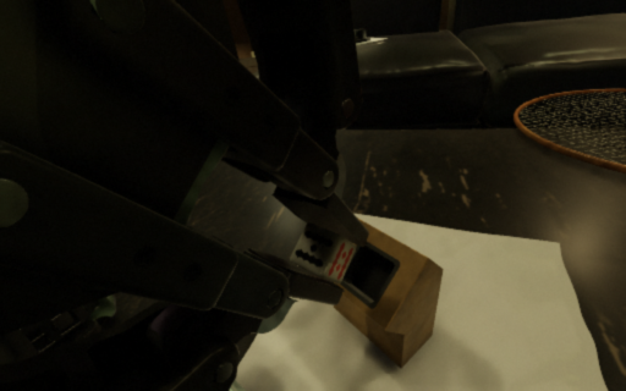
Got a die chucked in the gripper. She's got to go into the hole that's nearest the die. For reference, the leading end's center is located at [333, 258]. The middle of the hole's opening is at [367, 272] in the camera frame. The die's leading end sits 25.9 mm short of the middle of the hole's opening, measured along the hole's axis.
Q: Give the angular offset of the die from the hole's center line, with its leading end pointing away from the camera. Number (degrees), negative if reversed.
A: 6
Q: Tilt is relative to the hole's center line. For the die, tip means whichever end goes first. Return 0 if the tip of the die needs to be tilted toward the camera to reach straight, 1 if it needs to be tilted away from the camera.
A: 0
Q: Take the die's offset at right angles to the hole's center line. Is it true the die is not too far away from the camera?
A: No
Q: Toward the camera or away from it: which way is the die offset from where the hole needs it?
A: Away
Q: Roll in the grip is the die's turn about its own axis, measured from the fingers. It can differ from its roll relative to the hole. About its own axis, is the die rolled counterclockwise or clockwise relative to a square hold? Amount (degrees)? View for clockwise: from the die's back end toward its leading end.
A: 1° clockwise
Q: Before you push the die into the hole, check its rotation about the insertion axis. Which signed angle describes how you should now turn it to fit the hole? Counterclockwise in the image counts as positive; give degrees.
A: -9°
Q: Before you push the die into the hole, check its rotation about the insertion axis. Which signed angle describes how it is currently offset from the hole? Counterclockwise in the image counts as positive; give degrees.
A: +9°
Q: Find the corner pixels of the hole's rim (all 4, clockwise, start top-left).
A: [362, 243], [395, 264], [372, 304], [340, 279]
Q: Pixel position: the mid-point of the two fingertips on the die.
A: [332, 257]
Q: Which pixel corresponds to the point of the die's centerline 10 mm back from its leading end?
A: [321, 251]
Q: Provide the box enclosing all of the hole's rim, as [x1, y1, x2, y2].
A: [340, 243, 395, 304]
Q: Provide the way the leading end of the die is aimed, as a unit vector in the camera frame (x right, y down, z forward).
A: [0.48, 0.39, 0.78]
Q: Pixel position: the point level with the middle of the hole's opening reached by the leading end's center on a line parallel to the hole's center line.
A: [363, 272]
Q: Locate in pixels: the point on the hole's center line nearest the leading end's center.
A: [336, 257]
